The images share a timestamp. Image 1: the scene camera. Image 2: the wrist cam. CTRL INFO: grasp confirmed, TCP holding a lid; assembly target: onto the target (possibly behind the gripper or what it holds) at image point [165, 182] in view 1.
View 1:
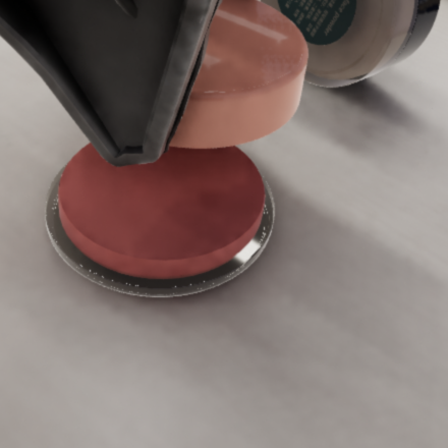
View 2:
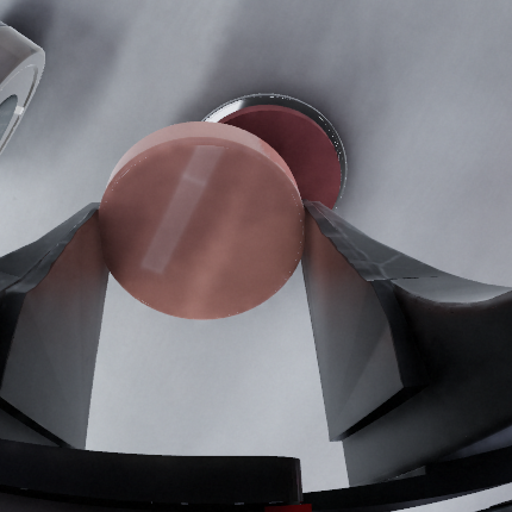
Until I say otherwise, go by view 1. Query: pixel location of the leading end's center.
(190, 78)

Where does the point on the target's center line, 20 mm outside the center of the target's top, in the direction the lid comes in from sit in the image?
(169, 113)

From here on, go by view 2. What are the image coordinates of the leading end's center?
(201, 215)

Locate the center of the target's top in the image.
(265, 184)

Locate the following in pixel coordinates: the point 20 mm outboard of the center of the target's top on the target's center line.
(272, 213)

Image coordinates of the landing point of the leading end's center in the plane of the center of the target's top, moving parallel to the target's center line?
(203, 189)

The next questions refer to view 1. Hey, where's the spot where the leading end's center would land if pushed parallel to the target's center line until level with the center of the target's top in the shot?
(185, 135)

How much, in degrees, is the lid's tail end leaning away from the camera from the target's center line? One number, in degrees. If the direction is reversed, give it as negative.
-1

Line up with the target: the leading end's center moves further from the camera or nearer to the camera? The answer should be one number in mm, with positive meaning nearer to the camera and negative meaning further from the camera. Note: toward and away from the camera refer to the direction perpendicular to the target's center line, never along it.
19.2

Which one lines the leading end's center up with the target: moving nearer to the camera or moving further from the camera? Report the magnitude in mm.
Nearer, 19.2 mm
